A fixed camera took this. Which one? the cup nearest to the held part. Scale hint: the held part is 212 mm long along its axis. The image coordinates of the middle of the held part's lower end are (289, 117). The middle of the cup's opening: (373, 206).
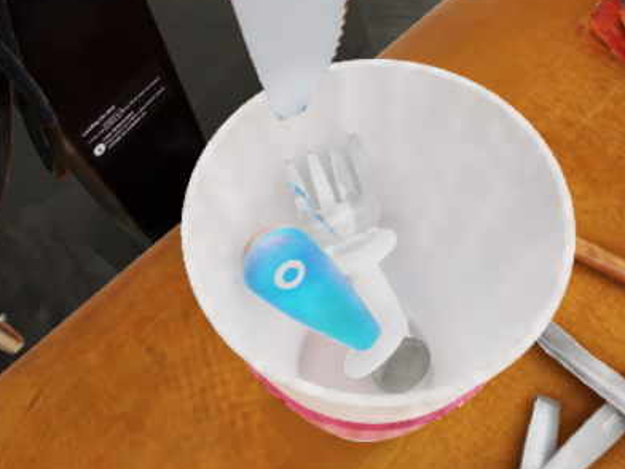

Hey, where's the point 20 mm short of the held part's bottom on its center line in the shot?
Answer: (280, 64)

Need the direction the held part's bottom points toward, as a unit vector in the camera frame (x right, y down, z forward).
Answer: [0.01, 0.17, 0.99]

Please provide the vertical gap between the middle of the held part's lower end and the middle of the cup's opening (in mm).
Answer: 34.8

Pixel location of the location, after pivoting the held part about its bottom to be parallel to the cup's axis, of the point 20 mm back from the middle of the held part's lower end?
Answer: (272, 29)

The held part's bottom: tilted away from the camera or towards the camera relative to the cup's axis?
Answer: away

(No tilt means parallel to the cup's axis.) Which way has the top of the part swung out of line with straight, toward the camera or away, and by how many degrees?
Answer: Toward the camera, 17°

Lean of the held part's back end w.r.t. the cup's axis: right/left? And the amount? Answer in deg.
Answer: 2 degrees right

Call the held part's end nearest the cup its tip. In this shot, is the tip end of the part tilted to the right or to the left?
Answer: It's tilted to the left.
